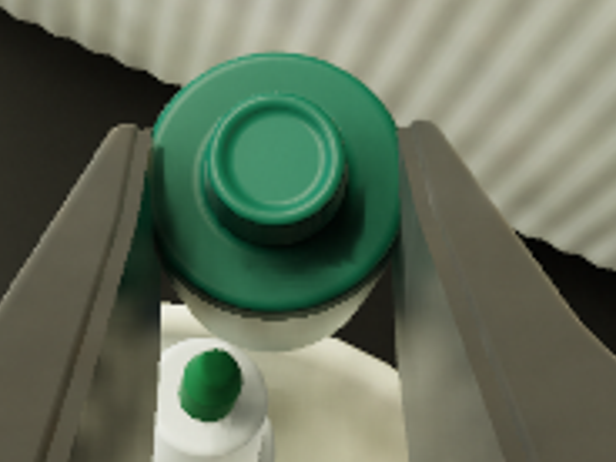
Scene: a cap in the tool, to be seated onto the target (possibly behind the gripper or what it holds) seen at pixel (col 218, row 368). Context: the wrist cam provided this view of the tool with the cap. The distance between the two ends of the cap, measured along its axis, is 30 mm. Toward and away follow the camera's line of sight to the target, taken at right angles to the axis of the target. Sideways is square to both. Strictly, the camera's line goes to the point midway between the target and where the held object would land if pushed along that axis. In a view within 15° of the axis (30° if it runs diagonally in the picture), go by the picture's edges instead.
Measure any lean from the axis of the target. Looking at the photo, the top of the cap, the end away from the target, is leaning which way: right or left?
left
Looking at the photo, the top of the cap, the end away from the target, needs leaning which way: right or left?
right
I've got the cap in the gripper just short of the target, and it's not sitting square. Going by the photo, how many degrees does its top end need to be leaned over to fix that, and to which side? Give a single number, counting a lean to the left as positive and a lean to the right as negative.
-7°
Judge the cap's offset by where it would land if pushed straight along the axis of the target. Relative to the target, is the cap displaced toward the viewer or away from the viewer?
Away from the viewer
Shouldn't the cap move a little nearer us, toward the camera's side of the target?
Yes
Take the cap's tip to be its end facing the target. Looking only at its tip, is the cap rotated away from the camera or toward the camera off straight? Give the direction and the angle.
Away from the camera, 9°
